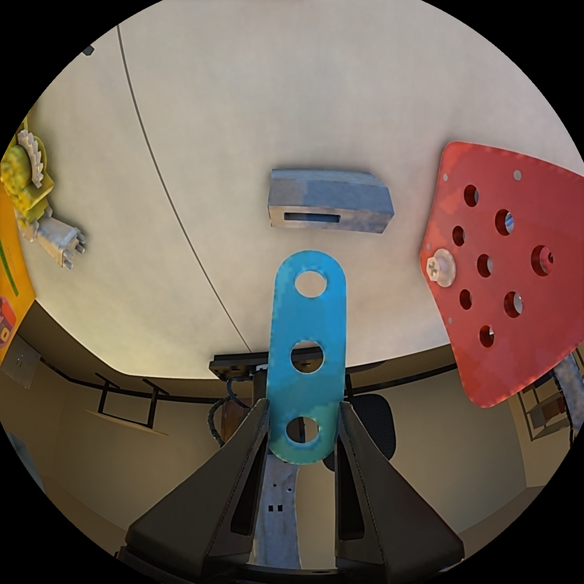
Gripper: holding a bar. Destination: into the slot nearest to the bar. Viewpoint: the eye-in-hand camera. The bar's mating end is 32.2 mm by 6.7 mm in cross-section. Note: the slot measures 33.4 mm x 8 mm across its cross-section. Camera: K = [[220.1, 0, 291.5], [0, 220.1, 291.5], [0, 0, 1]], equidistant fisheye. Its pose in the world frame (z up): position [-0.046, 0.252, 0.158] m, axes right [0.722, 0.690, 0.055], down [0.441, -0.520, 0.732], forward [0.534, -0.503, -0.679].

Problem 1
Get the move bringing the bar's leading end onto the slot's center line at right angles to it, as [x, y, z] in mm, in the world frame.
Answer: [3.5, -2.9, -2.2]
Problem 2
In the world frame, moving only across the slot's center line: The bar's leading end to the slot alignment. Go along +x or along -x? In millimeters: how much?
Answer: 3.5 mm +x
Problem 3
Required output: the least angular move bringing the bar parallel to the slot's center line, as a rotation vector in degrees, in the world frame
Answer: [0, 1, 0]
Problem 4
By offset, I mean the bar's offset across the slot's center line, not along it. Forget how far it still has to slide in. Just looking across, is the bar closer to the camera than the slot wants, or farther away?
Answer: closer
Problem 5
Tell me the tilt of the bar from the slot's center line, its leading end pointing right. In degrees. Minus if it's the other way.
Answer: +1
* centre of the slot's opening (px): (312, 217)
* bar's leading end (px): (311, 252)
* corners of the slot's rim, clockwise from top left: (283, 212), (341, 215), (338, 222), (284, 220)
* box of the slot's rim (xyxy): [283, 212, 341, 222]
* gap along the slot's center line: 26.2 mm
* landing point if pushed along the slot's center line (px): (311, 212)
